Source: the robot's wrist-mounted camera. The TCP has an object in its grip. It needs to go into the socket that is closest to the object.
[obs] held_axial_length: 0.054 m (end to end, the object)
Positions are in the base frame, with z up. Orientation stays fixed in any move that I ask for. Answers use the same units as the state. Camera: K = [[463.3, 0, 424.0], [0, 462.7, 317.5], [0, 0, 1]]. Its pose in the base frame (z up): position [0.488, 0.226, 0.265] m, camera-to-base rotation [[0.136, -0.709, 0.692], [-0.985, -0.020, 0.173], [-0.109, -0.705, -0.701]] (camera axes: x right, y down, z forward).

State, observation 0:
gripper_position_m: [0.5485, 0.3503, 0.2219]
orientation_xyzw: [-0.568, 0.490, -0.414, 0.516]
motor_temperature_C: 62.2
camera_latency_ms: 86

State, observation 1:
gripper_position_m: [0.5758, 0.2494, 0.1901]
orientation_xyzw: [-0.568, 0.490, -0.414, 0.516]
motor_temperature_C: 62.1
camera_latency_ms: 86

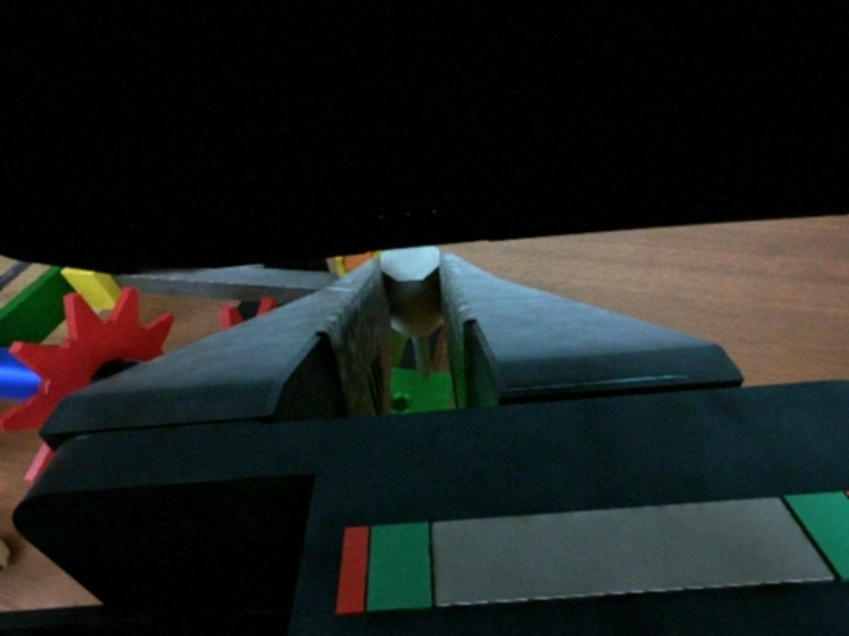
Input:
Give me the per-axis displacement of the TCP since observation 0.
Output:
[0.0273, -0.1009, -0.0318]
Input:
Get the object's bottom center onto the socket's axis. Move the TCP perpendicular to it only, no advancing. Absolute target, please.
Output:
[0.5692, 0.2576, 0.1901]
